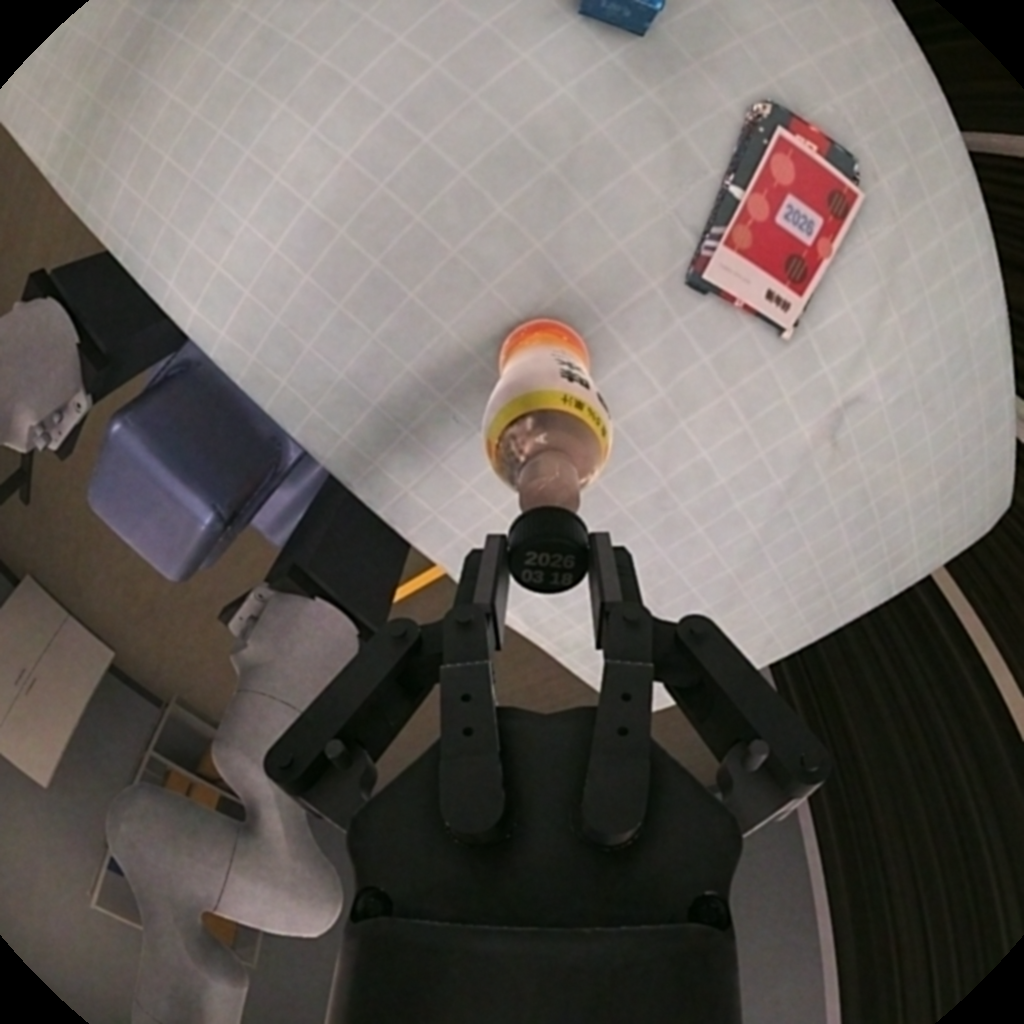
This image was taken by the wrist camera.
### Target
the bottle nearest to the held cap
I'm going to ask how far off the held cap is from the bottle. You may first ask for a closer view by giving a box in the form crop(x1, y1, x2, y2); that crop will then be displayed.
crop(480, 430, 620, 570)
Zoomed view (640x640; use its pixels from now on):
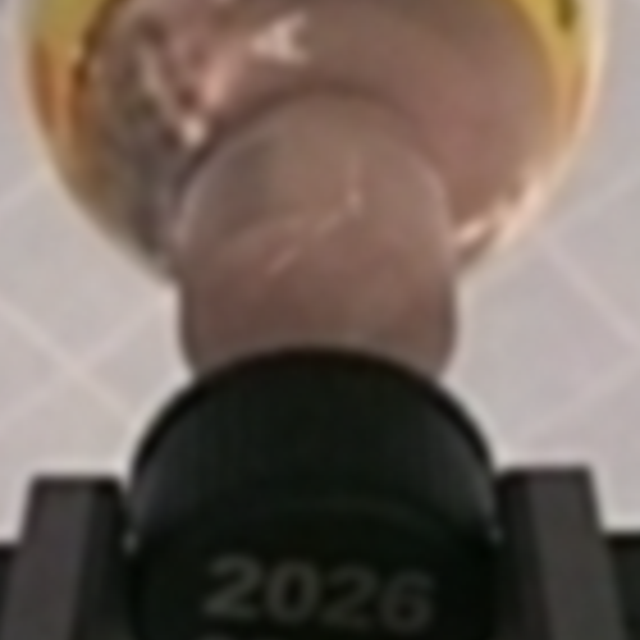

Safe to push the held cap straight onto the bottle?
Not yet. Move the held cap 0.7 mm right and 3.2 mm toward the camera. Then guide it straight on.

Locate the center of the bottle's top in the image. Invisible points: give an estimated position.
(317, 330)

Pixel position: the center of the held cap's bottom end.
(312, 493)

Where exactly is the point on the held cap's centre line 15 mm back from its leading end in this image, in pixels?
(313, 618)

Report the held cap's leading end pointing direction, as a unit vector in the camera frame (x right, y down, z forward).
[0.06, -0.60, 0.80]

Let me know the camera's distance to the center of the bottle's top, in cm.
18.5 cm

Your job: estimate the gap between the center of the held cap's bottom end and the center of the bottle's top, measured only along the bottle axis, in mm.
18.5 mm

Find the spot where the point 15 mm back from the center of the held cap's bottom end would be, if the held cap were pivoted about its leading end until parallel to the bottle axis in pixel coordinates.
(313, 620)

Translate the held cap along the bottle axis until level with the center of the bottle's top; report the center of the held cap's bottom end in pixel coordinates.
(310, 358)
